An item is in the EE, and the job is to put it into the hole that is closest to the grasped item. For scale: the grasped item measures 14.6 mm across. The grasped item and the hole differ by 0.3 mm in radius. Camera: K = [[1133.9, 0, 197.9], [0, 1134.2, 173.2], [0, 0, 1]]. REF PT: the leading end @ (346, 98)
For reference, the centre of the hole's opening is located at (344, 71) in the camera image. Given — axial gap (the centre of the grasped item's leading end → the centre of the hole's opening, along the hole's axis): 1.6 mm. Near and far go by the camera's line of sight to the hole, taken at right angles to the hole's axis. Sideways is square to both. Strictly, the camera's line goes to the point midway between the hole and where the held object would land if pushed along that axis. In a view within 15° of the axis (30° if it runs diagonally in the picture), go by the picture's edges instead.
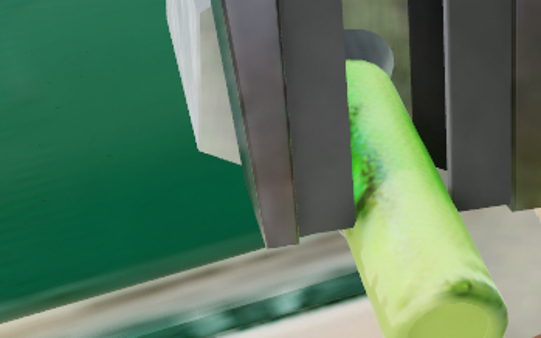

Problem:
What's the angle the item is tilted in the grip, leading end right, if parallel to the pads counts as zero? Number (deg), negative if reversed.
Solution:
0
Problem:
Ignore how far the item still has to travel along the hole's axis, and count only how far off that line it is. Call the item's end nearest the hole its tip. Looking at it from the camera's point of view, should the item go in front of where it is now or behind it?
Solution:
front
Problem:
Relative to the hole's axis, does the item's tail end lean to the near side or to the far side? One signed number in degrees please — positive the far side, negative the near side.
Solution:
-4
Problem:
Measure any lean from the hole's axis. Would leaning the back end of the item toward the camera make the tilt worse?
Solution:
Yes
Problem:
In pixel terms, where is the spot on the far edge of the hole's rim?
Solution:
(359, 106)
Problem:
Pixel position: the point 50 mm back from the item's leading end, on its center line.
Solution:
(444, 323)
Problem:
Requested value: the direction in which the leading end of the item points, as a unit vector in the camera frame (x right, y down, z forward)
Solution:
[-0.13, -0.59, 0.80]
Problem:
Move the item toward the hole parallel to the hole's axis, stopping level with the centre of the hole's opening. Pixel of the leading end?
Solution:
(343, 92)
